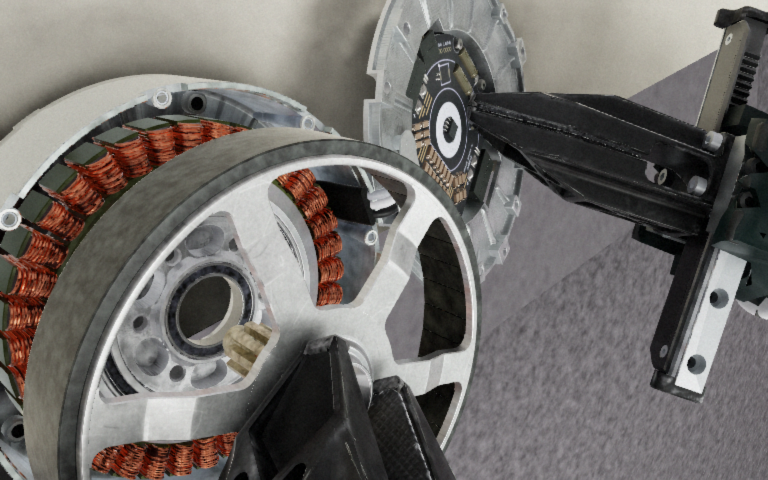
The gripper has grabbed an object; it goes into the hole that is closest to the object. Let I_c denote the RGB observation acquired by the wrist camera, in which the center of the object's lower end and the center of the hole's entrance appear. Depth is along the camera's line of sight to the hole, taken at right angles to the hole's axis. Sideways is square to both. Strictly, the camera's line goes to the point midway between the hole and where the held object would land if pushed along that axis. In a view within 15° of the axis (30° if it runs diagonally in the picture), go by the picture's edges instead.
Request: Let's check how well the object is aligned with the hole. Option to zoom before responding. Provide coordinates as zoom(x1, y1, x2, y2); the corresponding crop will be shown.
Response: zoom(70, 200, 270, 400)
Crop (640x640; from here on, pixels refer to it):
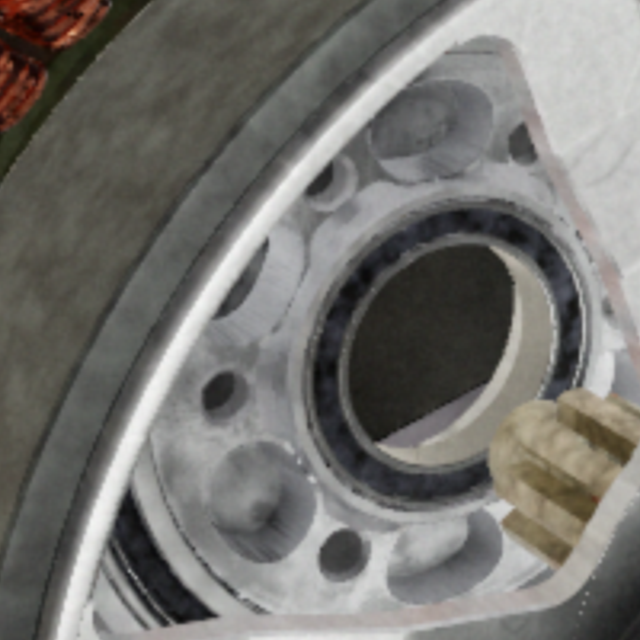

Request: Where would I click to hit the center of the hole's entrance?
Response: [453, 355]

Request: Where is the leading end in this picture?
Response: [531, 447]

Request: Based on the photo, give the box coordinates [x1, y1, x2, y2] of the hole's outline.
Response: [349, 244, 552, 465]

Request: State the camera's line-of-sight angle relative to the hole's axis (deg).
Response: 35

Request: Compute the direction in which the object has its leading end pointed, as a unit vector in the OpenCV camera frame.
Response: [-0.66, -0.24, 0.71]

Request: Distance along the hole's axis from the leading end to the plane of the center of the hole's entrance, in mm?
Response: 14.1 mm

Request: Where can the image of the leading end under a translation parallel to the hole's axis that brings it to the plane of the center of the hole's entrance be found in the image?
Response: [415, 381]

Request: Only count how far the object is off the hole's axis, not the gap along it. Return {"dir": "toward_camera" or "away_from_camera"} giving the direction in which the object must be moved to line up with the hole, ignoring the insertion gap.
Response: {"dir": "away_from_camera"}

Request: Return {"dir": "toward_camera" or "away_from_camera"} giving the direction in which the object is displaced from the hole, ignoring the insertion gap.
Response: {"dir": "toward_camera"}
